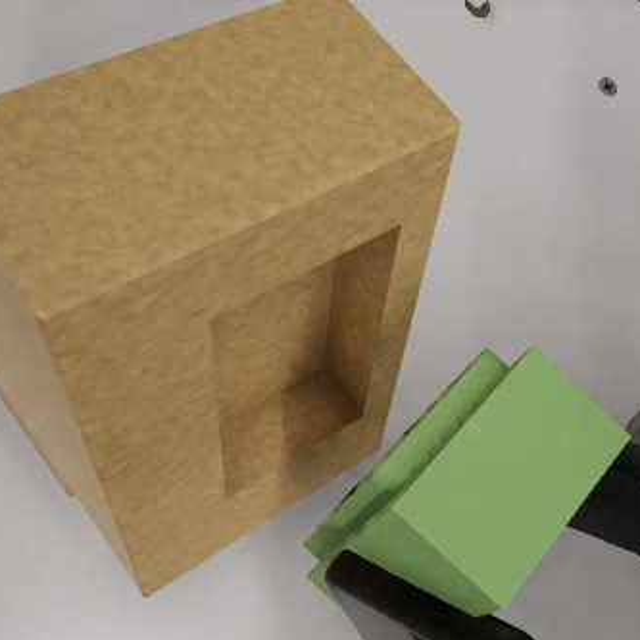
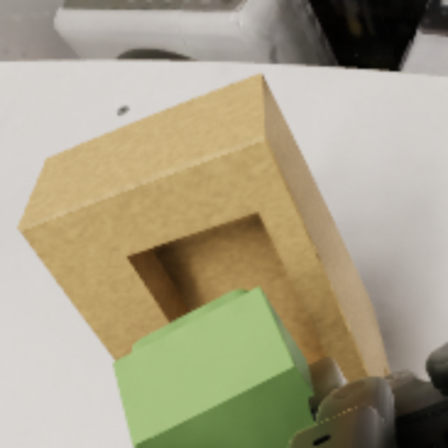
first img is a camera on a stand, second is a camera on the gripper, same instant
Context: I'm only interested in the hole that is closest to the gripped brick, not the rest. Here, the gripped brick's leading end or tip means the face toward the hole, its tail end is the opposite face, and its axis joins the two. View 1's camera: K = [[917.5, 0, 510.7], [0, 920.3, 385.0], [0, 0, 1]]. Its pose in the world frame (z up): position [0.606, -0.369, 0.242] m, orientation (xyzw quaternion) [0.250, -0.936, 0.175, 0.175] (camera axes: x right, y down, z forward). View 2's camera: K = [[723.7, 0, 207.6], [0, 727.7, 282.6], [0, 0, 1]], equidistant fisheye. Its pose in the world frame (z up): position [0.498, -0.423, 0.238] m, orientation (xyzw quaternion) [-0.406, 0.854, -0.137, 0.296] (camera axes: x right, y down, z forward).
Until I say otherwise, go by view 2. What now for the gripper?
Tilt the gripped brick's tail end 18 degrees left and 6 degrees towards the camera, pivoting on its leading end. Move the gripped brick 0.12 cm right and 0.50 cm away from the camera. Then push it straight in.

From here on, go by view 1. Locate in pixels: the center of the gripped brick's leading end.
(383, 457)

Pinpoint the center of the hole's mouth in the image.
(302, 379)

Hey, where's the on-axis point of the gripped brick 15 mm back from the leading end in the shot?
(450, 518)

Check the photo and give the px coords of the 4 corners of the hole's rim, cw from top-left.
(208, 320), (401, 223), (362, 416), (226, 499)

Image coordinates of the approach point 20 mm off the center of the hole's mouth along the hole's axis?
(371, 466)

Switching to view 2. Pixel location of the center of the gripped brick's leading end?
(239, 382)

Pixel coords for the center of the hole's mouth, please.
(245, 331)

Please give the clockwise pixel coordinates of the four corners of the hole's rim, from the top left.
(126, 256), (258, 211), (344, 393), (234, 421)

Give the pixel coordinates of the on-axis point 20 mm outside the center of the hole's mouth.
(244, 392)

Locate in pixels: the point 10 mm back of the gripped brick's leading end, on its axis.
(252, 418)

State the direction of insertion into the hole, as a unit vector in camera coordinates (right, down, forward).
[0.04, -0.65, 0.76]

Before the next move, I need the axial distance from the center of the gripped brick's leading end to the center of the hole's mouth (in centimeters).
2.14

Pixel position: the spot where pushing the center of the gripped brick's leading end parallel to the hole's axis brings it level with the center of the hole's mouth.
(240, 316)

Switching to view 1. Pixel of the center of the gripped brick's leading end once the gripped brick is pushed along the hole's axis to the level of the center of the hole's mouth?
(308, 362)

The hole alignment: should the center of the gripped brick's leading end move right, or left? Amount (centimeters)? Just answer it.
0.25 cm left

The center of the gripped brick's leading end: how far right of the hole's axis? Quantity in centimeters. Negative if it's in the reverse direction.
+0.25
